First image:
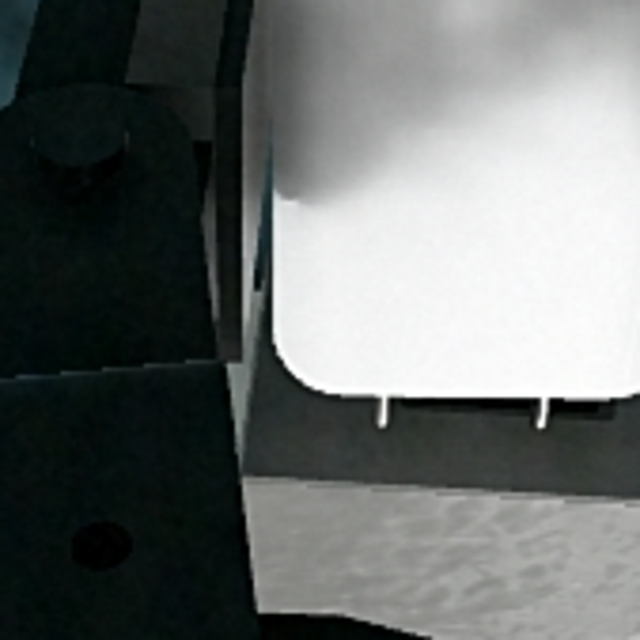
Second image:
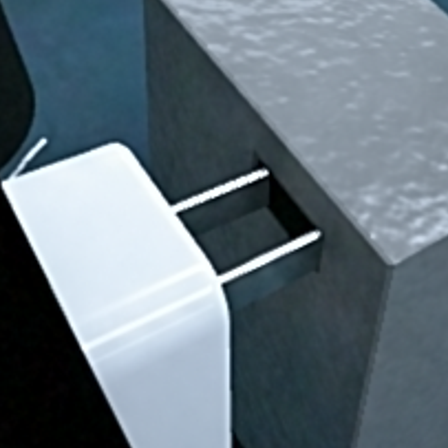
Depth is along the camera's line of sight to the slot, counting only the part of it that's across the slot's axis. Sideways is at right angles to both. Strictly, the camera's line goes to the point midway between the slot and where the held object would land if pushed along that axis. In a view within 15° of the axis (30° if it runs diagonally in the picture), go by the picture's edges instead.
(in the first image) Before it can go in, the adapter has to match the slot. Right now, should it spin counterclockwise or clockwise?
clockwise
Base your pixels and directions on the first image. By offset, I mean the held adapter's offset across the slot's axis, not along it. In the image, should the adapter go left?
No
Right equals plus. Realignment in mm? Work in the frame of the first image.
3.9 mm
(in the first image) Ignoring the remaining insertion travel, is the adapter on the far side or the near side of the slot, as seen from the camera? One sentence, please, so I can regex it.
It is on the near side.
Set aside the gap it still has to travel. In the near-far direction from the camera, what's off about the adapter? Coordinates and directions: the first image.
It's too near the camera.
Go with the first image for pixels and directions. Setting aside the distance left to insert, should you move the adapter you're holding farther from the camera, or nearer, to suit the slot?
Farther
